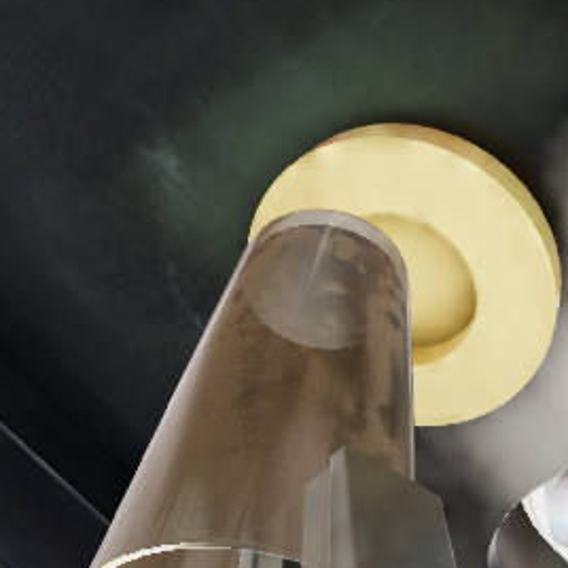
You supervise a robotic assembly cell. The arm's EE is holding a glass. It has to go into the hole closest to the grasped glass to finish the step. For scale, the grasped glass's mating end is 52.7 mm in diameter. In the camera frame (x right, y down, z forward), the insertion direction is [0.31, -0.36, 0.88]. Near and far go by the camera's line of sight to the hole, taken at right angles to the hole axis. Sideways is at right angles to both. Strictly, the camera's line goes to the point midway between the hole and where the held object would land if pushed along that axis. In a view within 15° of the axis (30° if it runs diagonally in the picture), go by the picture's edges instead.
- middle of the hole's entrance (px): (391, 291)
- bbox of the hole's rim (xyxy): [311, 211, 476, 366]
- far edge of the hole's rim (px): (349, 347)
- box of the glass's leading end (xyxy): [244, 206, 408, 337]
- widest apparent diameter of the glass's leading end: 165 px
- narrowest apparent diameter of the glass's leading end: 128 px
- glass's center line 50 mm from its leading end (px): (299, 399)
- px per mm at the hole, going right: 3.2
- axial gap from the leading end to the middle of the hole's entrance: 8.6 mm
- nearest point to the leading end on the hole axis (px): (383, 304)
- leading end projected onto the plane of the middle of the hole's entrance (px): (335, 263)
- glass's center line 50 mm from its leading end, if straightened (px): (253, 362)
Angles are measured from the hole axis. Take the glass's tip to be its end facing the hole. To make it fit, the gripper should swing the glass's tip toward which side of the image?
Right
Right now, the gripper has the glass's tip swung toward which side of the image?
Left
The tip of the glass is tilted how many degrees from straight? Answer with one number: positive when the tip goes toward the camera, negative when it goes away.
+3.2°
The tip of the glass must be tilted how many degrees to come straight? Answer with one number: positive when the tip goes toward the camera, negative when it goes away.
-3.2°
